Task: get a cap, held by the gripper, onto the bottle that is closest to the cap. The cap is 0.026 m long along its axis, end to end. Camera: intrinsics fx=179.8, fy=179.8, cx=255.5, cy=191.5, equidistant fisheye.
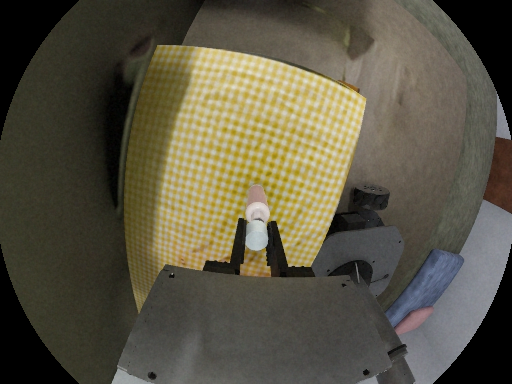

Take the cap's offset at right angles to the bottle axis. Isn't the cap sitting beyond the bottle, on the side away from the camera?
No

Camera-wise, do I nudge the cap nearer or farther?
farther

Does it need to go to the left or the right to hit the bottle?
right

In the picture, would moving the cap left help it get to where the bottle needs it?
No
